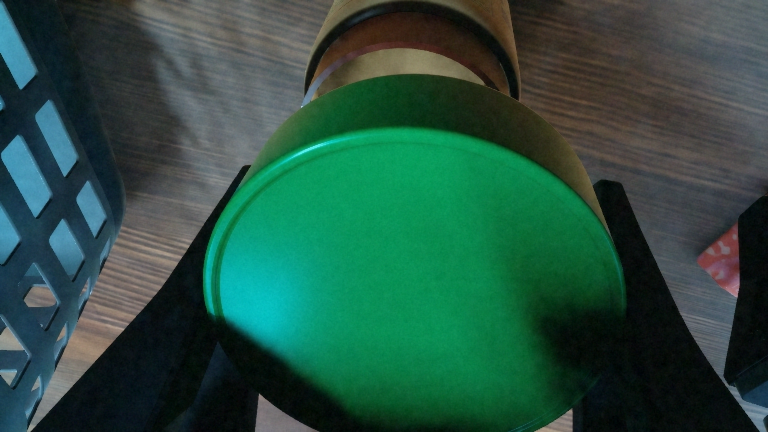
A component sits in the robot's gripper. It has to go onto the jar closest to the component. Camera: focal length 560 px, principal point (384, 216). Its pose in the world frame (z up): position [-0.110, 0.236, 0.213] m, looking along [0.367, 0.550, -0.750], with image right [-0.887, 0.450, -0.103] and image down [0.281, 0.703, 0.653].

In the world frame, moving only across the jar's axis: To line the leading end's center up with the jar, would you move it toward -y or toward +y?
+y

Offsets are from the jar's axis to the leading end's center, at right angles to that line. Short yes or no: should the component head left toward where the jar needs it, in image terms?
Yes

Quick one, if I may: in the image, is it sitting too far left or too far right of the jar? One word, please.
right

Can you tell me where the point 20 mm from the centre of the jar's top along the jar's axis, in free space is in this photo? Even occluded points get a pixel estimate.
(397, 189)

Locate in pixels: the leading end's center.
(414, 246)

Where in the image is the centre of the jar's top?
(403, 144)

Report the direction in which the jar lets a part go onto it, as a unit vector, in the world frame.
[0.00, 0.00, -1.00]

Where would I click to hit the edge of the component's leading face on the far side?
(398, 369)

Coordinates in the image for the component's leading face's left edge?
(242, 224)

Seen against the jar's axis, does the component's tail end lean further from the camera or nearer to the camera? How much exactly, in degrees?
Nearer, 9°

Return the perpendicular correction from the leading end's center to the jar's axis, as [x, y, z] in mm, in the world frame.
[11.1, 9.0, 0.0]

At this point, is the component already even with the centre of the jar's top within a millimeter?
No

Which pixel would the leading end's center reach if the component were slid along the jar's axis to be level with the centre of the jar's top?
(427, 103)

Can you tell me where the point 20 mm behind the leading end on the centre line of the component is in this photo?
(406, 319)

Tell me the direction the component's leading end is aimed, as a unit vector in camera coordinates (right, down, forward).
[0.11, -0.52, 0.85]

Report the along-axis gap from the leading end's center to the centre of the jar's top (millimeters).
53 mm

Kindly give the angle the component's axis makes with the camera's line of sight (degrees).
35°

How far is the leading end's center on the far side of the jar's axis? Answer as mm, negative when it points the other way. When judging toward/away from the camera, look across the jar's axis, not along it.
-13
